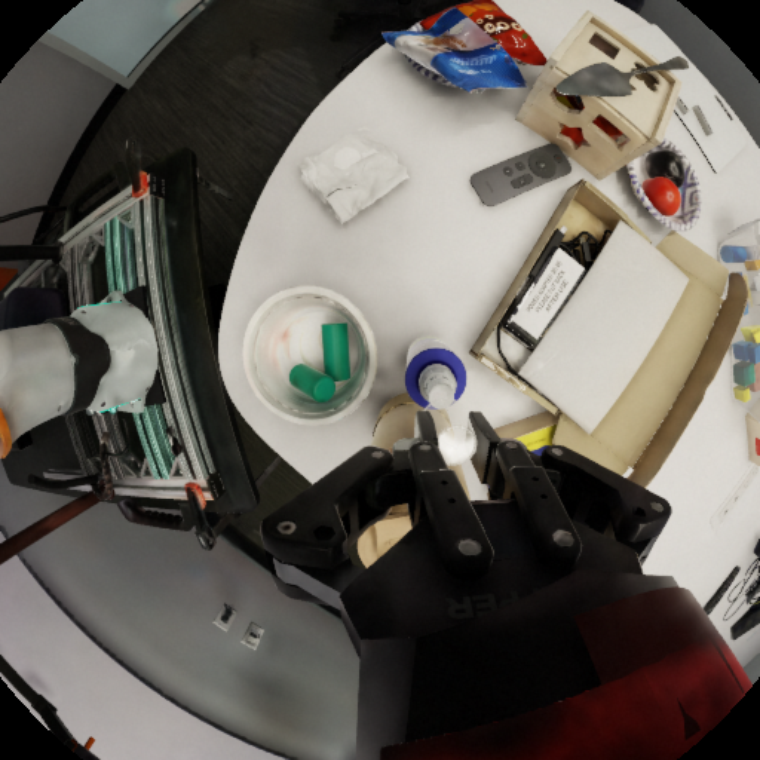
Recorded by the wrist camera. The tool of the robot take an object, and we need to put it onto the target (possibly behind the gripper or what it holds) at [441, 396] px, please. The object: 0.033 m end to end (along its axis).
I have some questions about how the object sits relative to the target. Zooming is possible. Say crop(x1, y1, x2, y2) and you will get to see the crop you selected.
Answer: crop(370, 340, 520, 490)
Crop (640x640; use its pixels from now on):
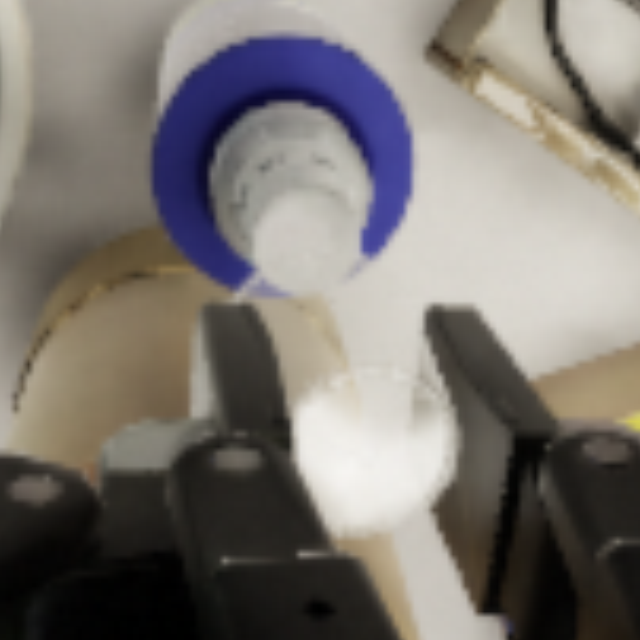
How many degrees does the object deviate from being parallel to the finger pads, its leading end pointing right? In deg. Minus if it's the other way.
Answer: 0
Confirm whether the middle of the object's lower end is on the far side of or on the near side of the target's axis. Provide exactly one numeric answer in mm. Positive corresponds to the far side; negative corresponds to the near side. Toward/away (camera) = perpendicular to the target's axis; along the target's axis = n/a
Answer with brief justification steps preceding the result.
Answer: Leading end at [319, 348], target at [306, 241]
Gap along the axis ≈ 34.8 mm
Pushed straight on, it lands at [299, 273]
Its miss has a component of 28.1 px to the far side
Scale that way ≈ 6.24 px/mm
Offset = 28.1 / 6.24 = 4.5 mm
Final answer: 4.5
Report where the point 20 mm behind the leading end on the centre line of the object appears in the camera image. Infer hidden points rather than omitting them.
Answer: [346, 408]
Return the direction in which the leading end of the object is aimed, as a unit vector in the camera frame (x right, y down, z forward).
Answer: [0.02, -0.23, 0.97]
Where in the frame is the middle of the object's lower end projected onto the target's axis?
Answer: [327, 312]
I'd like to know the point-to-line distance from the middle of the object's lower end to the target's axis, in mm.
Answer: 5.1
